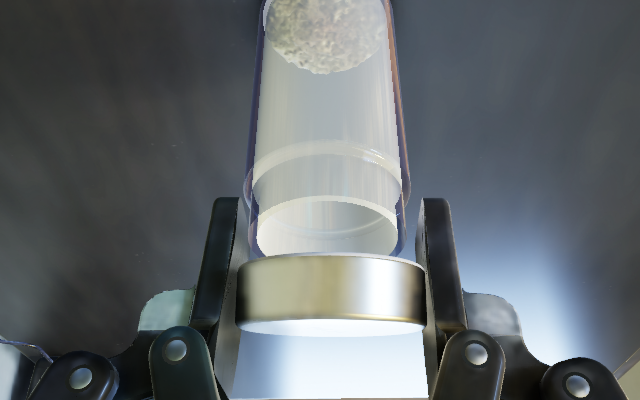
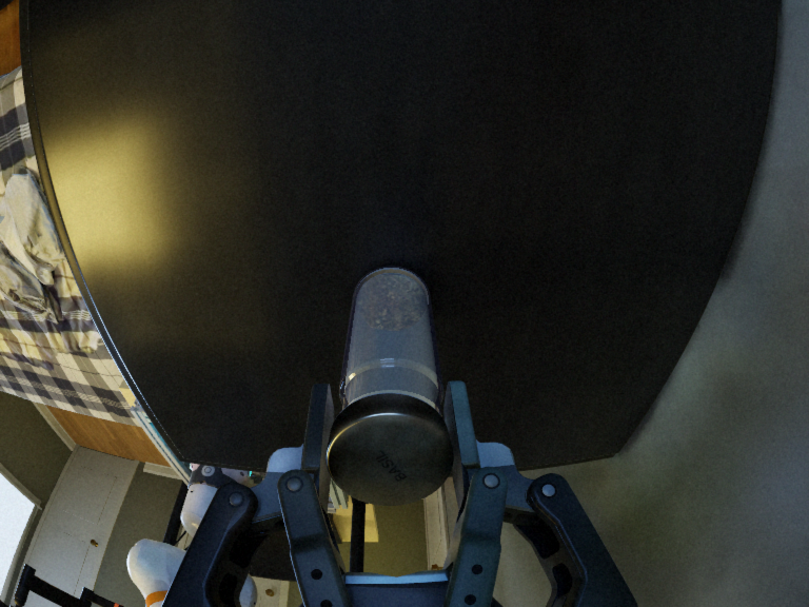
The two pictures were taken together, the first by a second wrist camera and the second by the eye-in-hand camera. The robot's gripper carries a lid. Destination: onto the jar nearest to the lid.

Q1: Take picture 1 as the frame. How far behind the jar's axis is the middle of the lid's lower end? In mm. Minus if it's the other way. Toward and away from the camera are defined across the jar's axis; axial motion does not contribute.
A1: 0
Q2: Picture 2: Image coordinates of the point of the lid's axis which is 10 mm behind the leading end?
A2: x=389, y=459
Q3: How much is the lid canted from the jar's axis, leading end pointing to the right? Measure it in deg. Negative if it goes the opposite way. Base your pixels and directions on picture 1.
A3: 1
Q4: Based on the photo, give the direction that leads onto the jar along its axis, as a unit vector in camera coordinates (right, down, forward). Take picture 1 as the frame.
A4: [0.00, -0.82, 0.57]
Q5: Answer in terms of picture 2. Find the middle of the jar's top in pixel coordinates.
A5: x=391, y=399
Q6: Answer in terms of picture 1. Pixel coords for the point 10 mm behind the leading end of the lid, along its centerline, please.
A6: x=330, y=313
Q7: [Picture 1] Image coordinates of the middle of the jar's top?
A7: x=327, y=201
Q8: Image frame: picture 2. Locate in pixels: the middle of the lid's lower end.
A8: x=389, y=441
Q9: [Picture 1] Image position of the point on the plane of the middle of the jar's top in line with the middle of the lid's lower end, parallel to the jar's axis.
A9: x=330, y=200
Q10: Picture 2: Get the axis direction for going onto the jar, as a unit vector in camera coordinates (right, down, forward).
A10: [-0.03, -0.57, 0.82]
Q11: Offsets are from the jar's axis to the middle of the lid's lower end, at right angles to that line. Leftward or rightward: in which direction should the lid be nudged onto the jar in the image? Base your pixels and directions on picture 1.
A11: Leftward
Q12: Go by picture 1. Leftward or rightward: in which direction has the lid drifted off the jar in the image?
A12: Rightward
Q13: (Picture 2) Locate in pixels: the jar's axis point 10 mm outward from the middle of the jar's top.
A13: x=391, y=419
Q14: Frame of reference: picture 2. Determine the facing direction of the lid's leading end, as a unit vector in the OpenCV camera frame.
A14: [-0.05, -0.30, 0.95]
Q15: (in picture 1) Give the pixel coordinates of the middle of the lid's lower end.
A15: x=330, y=271
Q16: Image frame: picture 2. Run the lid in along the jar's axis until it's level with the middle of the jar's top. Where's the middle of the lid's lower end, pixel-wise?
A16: x=389, y=400
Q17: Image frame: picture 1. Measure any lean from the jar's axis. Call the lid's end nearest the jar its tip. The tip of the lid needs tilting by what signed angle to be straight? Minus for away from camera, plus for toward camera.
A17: -17°
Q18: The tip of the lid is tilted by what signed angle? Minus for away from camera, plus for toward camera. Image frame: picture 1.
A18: +17°
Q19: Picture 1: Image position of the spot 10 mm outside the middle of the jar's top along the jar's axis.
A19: x=327, y=233
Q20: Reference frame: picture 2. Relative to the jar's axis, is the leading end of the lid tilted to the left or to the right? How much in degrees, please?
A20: Left, 1°
